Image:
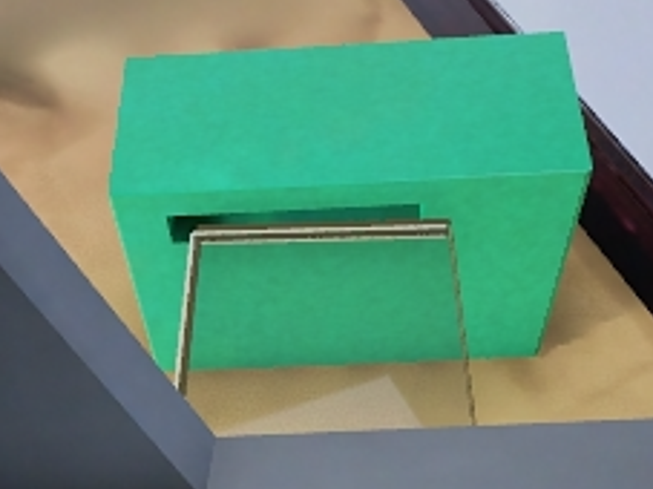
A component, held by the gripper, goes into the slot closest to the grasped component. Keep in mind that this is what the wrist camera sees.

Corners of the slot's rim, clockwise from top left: (166, 216), (424, 203), (421, 231), (171, 243)

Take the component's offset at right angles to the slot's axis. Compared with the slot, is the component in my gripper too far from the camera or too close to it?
It's too close to the camera.
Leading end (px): (321, 224)
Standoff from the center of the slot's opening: 17 mm
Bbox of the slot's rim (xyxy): [166, 203, 424, 243]
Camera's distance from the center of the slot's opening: 20.9 cm
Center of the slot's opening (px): (295, 224)

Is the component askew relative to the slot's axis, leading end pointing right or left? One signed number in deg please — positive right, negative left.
+1
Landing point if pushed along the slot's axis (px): (320, 167)
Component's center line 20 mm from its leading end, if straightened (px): (323, 299)
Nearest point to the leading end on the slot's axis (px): (295, 280)
